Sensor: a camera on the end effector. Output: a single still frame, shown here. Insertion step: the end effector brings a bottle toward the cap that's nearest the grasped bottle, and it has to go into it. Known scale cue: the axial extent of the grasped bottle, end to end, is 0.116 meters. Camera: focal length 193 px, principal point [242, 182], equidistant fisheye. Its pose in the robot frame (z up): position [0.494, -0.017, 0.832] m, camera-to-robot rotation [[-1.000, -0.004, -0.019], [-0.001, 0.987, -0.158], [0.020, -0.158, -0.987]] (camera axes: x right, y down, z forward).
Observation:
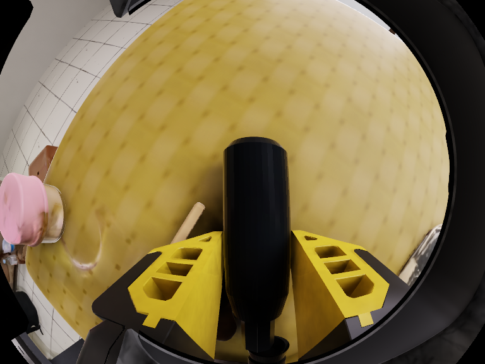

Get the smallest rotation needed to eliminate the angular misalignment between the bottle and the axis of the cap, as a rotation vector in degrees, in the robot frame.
[0, 0, -1]
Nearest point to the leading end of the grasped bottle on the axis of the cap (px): [268, 340]
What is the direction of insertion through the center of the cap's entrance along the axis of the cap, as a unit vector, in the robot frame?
[0.00, 1.00, -0.01]
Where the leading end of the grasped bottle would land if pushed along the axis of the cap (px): [257, 348]
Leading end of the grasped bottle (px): [257, 343]
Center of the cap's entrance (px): [268, 345]
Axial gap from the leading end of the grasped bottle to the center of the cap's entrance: 4.4 mm
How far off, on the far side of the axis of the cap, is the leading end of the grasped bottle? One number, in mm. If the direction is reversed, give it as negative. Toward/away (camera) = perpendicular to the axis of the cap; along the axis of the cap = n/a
-2.9
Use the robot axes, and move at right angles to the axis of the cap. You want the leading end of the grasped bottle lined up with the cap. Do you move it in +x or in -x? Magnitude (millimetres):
6.7 mm -x
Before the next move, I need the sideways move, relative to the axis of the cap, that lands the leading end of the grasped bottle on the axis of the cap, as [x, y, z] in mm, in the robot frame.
[-6.7, 0.0, -2.0]
